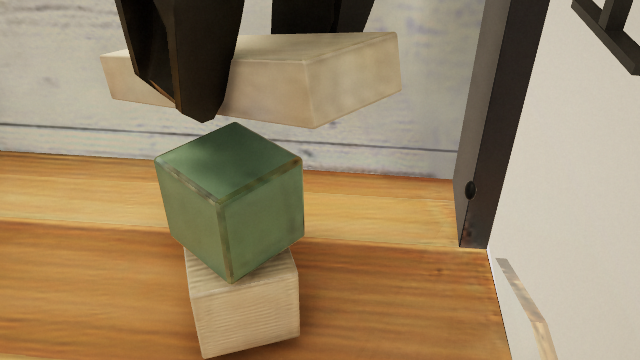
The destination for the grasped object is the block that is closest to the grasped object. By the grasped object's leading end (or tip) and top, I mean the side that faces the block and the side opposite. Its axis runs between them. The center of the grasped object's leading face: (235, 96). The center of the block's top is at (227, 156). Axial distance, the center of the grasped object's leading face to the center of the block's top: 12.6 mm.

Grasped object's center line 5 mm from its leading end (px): (232, 78)
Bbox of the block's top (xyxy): [149, 118, 306, 205]
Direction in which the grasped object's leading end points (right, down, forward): [0.14, 0.92, 0.38]
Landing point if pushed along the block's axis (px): (239, 135)

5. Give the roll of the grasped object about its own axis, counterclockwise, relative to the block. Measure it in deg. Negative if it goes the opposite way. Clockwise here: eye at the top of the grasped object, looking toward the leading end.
1.1

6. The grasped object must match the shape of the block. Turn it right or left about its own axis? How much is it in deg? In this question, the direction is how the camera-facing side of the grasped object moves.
1.1° left

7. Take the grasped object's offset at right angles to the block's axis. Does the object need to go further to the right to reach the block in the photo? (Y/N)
N

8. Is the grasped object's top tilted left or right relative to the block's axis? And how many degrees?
5.4° left

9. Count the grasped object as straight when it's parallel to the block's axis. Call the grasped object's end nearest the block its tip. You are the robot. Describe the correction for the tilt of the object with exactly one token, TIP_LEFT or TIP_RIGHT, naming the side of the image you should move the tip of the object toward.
TIP_LEFT

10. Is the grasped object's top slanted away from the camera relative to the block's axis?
Yes

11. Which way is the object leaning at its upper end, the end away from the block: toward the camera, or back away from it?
Back away from it

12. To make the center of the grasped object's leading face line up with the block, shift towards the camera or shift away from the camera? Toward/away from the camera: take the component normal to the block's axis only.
Towards
